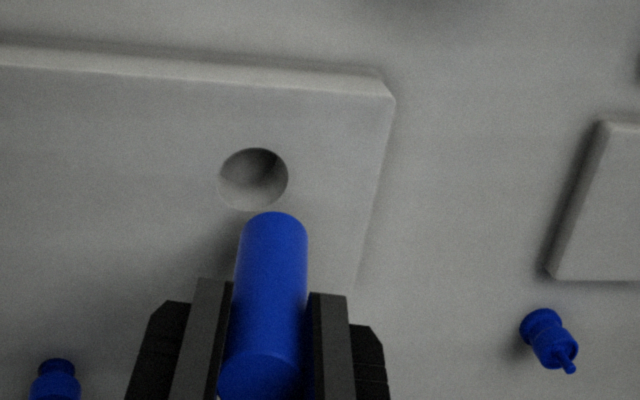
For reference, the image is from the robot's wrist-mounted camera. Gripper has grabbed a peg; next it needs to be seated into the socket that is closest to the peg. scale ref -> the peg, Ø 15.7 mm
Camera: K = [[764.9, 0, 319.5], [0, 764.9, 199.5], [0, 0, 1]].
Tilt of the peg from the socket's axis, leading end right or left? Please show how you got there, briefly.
Leading end at [274, 240]
30 mm back along its center line: [266, 320]
If it were straight, that would be at [299, 323]
The difference has a component of 30.8 px left
At about 5.1 px/mm, that's 30.8 / 5.1 = 6.0 mm
Its tail end leans asin(6.0 / 30) = 12° that way, so its leading end points right
Answer: right
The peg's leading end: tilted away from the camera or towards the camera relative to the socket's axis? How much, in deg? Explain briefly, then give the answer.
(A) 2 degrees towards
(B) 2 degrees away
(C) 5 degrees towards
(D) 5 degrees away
Leading end at [274, 240]
30 mm back along its center line: [266, 320]
If it were straight, that would be at [299, 323]
The difference has a component of 10.6 px towards the camera
At about 3.87 px/mm, that's 10.6 / 3.87 = 2.7 mm
Its tail end leans asin(2.7 / 30) = 5° that way, so its leading end points away from the camera
Answer: D
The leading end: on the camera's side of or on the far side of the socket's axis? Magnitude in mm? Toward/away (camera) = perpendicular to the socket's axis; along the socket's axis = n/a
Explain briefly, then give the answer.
Leading end at [274, 240], socket at [252, 180]
Gap along the axis ≈ 11.5 mm
Pushed straight in, it lands at [266, 214]
Its miss has a component of 36.4 px away from the camera
Scale that way ≈ 3.56 px/mm
Offset = 36.4 / 3.56 = 10.2 mm
Answer: 10.2 mm to the far side
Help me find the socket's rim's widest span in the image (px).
72
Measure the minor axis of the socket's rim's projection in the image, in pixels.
62
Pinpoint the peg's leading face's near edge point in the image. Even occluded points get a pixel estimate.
[266, 210]
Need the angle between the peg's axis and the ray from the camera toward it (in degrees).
32
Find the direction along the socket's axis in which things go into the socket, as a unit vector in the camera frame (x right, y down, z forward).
[-0.22, -0.50, 0.84]
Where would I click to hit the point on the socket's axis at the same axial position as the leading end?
[260, 205]
